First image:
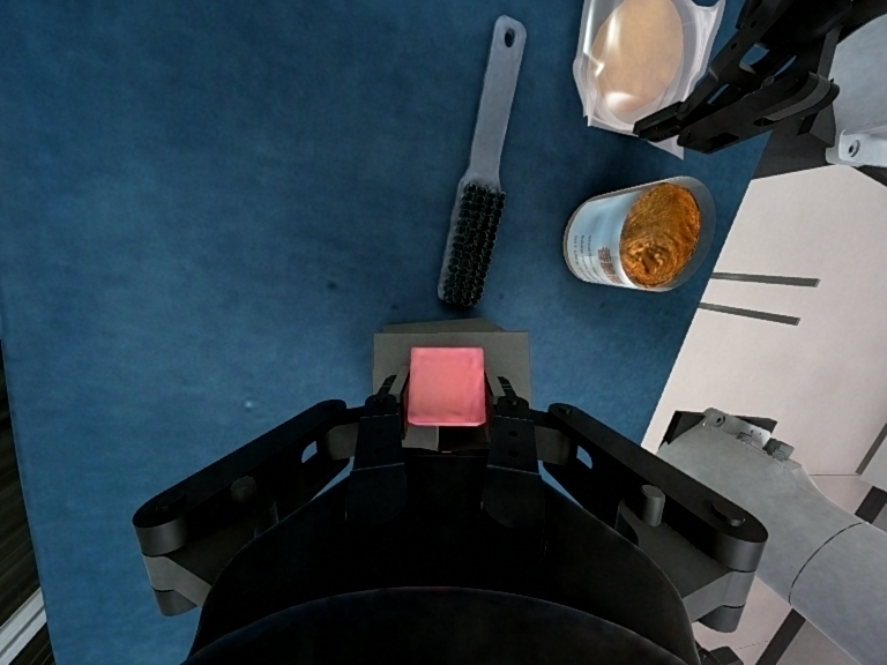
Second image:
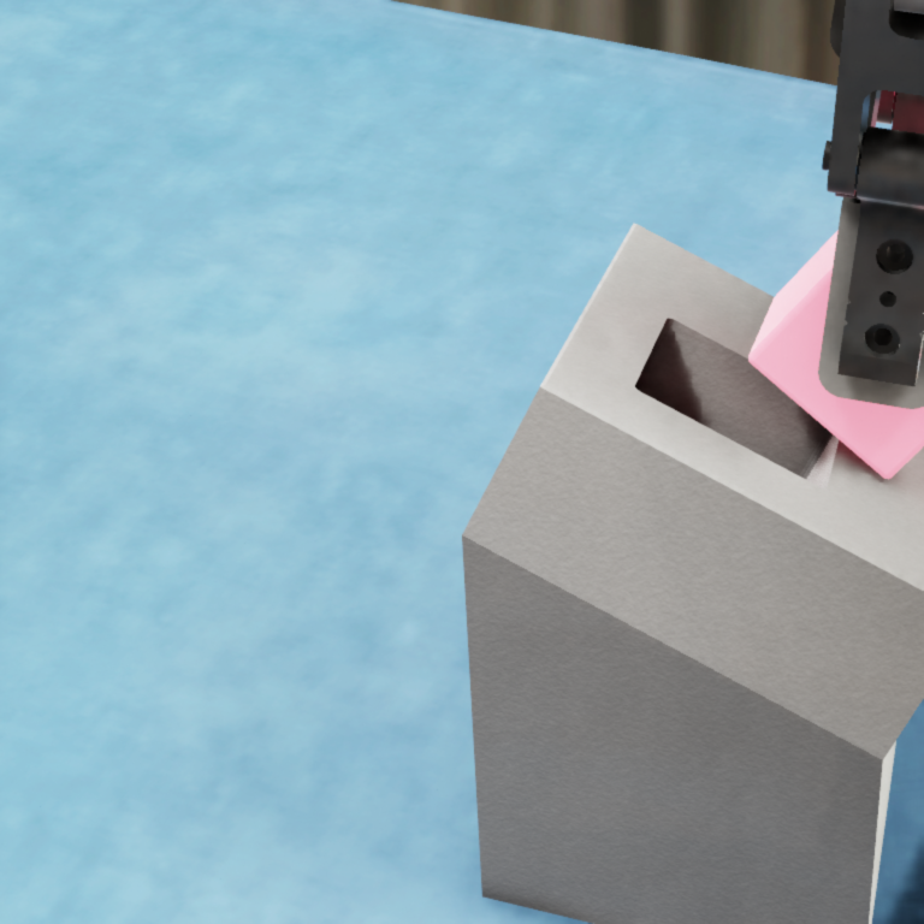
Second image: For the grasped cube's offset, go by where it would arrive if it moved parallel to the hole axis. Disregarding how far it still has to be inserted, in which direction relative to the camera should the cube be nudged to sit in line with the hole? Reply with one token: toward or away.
toward
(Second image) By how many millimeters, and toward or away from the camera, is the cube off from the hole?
14.8 mm away from the camera.
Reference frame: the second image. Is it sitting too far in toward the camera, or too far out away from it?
Too far out away from it
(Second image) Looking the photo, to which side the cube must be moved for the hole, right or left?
Left
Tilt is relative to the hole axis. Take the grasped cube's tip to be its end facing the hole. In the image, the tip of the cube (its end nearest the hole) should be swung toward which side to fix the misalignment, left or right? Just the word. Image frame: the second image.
right
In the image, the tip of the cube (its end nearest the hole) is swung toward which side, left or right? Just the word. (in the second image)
left
